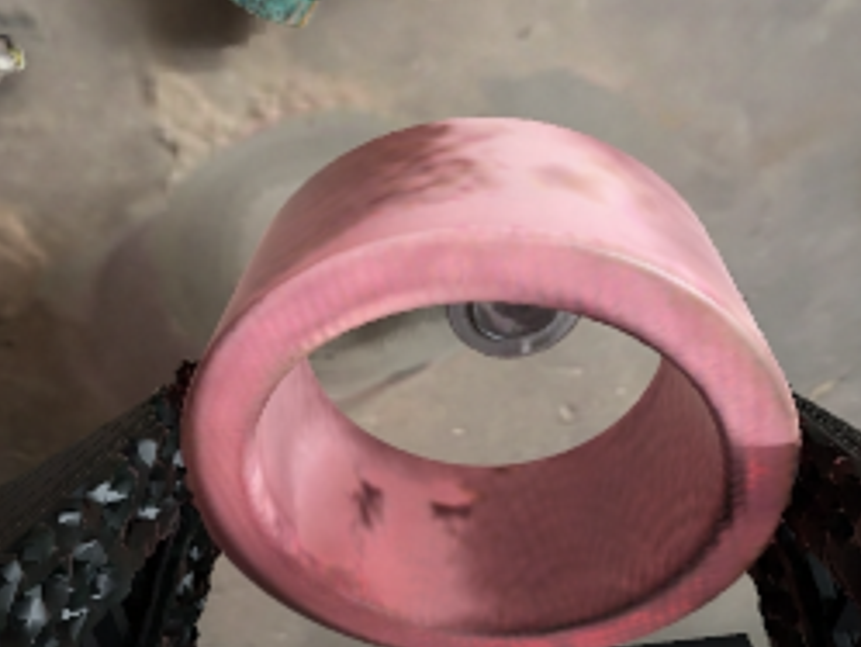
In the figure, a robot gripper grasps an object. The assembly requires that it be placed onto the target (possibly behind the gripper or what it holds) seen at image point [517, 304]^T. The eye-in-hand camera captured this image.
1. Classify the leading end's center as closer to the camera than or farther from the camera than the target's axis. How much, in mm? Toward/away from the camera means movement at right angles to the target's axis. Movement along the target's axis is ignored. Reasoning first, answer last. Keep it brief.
Leading end at [481, 336], target at [517, 304]
Gap along the axis ≈ 27.5 mm
Pushed straight on, it lands at [459, 243]
Its miss has a component of 74.1 px closer to the camera
Scale that way ≈ 4.43 px/mm
Offset = 74.1 / 4.43 = 16.7 mm
Final answer: Closer, 16.7 mm

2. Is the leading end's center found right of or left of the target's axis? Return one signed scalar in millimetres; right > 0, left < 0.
-7.3

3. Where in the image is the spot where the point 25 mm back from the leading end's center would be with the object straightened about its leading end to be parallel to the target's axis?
[512, 465]
